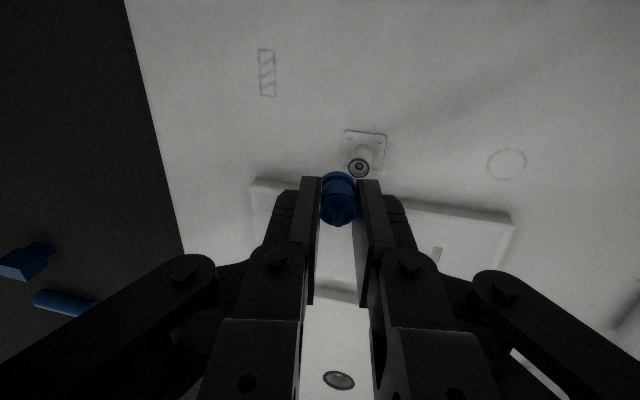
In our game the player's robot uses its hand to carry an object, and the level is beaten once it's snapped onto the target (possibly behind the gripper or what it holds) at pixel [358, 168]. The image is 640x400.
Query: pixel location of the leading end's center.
(336, 188)
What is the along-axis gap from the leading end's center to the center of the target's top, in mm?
10
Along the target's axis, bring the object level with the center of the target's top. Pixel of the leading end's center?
(341, 176)
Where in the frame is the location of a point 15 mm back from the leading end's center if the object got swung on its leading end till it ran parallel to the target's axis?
(328, 209)
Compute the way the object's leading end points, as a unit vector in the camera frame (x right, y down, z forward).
[0.04, -0.52, 0.85]
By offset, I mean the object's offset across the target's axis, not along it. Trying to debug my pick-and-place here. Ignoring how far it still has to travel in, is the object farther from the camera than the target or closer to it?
Farther
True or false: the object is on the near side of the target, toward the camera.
False
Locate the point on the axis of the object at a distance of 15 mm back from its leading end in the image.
(337, 210)
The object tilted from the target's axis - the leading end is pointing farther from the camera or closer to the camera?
farther
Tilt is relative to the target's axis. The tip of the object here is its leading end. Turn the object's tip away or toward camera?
toward
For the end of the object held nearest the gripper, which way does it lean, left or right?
right
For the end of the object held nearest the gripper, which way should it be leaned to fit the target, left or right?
left
